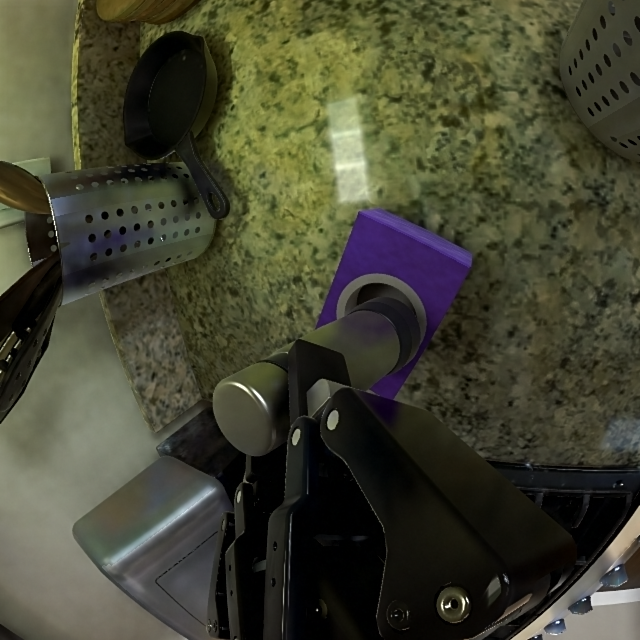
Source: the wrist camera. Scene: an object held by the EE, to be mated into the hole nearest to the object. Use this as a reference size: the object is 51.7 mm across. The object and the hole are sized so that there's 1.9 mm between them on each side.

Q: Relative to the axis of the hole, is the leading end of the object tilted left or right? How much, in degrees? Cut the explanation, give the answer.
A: 5 degrees right

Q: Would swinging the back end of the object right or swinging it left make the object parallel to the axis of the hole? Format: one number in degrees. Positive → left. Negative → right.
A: -5

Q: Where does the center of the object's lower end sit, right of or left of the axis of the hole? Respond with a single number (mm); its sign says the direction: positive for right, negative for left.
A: 8

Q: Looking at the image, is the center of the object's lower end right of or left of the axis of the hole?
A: Right

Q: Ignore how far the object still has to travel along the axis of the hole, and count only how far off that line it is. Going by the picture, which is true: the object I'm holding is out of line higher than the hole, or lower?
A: lower

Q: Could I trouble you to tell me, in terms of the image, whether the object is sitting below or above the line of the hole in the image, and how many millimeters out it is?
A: Below, 6 mm

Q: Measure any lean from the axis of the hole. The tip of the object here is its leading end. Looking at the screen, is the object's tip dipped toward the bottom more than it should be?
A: Yes

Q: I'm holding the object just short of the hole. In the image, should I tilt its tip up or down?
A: Up
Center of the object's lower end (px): (386, 333)
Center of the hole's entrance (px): (379, 320)
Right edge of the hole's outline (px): (417, 327)
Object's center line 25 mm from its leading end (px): (372, 341)
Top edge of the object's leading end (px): (391, 297)
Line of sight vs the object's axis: 24 degrees
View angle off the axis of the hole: 27 degrees
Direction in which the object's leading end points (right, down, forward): [0.53, -0.18, 0.83]
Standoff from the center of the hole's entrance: 8 mm
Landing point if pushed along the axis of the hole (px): (389, 328)
